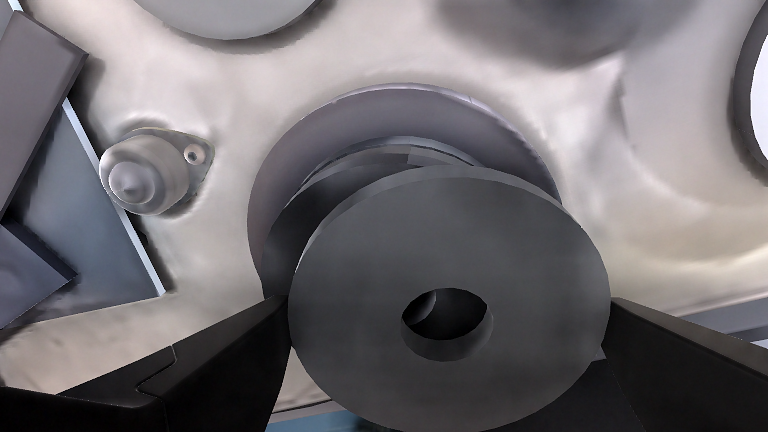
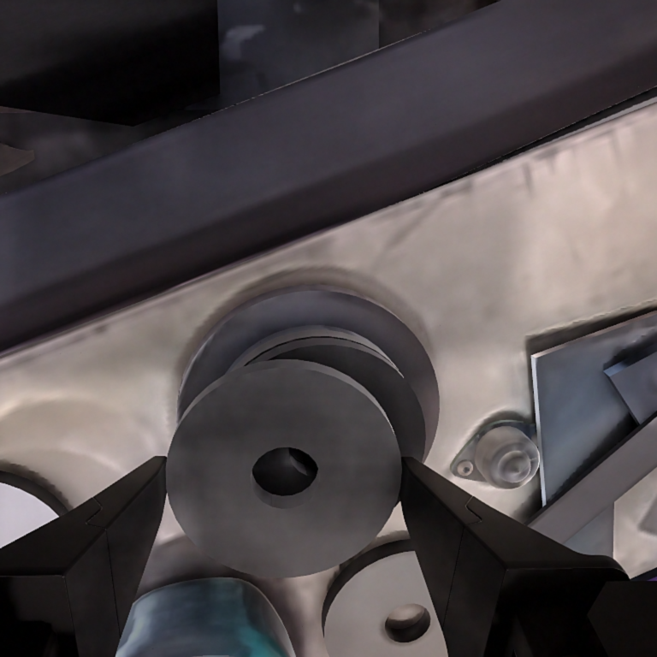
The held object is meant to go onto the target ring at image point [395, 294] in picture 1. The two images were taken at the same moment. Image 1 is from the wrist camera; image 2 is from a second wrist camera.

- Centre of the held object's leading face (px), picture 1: [443, 306]
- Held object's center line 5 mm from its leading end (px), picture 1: [445, 319]
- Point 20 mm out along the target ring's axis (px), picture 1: [387, 346]
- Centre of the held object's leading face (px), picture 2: [285, 466]
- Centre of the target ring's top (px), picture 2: [320, 448]
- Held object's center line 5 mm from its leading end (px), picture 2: [285, 474]
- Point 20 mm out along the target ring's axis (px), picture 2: [330, 479]
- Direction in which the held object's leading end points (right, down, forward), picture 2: [-0.08, -0.28, 0.96]
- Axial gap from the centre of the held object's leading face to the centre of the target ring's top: 7 mm
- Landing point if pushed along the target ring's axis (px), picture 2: [283, 456]
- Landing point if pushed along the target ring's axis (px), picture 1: [442, 290]
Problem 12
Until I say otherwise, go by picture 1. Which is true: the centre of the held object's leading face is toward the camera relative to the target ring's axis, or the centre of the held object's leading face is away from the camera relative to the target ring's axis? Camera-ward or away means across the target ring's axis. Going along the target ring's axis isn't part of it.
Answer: Toward
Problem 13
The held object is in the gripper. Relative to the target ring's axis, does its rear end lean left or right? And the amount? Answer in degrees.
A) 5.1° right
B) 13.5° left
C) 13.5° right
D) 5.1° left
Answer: A
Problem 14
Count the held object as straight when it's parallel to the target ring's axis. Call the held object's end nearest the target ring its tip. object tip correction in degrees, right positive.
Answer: 5.1
